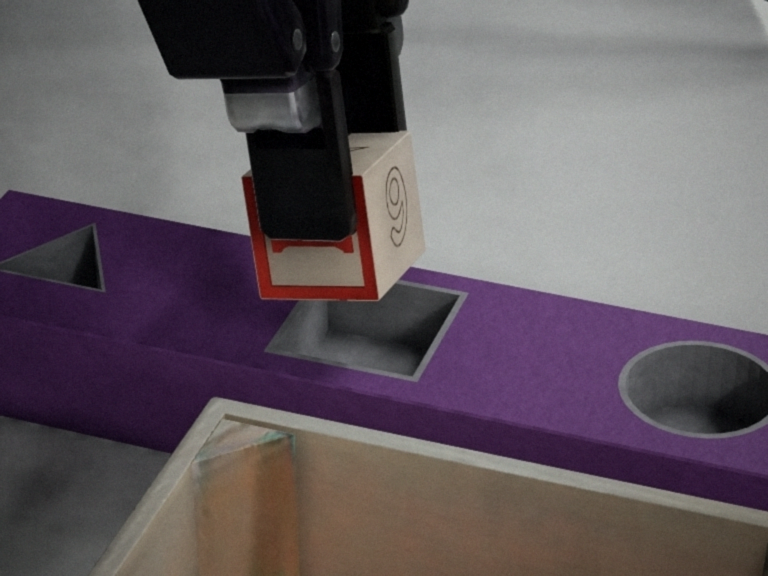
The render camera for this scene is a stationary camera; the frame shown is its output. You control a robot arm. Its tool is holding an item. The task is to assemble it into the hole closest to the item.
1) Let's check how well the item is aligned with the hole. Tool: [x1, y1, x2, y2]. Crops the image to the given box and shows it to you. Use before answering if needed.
[100, 150, 470, 520]
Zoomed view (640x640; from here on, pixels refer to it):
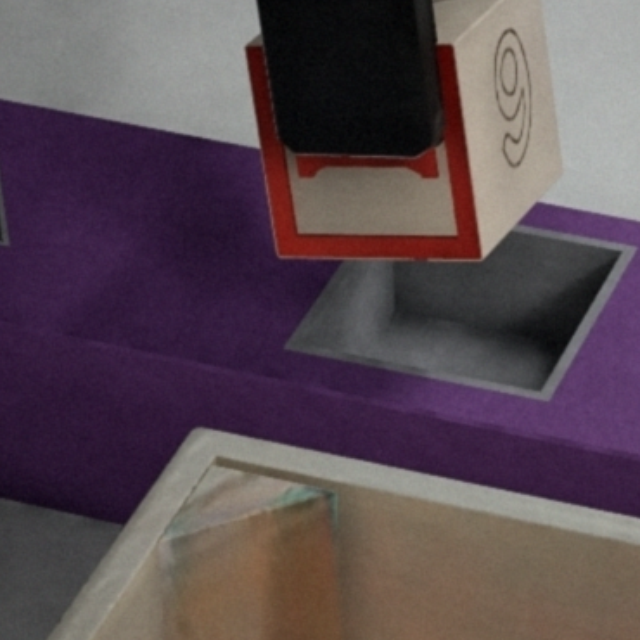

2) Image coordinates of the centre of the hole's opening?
[463, 296]

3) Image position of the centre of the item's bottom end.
[422, 215]

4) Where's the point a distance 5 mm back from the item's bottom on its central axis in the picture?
[417, 180]

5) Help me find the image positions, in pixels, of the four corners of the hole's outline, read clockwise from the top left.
[392, 207], [622, 251], [540, 393], [299, 343]

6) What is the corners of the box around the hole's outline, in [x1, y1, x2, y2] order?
[299, 207, 622, 393]

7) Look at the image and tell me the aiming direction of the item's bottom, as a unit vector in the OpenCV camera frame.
[0.13, 0.92, 0.36]

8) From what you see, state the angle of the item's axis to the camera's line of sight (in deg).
69

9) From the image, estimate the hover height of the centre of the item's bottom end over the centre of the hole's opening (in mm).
18

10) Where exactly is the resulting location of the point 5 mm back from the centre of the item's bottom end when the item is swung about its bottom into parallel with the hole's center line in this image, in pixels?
[422, 184]

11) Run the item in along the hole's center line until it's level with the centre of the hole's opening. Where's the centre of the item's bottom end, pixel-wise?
[424, 327]

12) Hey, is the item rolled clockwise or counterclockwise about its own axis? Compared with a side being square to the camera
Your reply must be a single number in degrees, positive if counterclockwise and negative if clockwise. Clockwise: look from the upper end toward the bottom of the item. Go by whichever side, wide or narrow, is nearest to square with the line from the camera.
-25

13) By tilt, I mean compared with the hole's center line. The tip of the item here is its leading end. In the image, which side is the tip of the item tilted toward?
Right

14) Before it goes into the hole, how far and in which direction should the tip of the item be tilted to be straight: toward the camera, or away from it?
12° away from the camera

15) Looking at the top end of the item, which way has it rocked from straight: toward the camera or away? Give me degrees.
Away from the camera, 12°

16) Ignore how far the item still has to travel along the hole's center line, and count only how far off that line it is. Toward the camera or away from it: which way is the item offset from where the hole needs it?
Toward
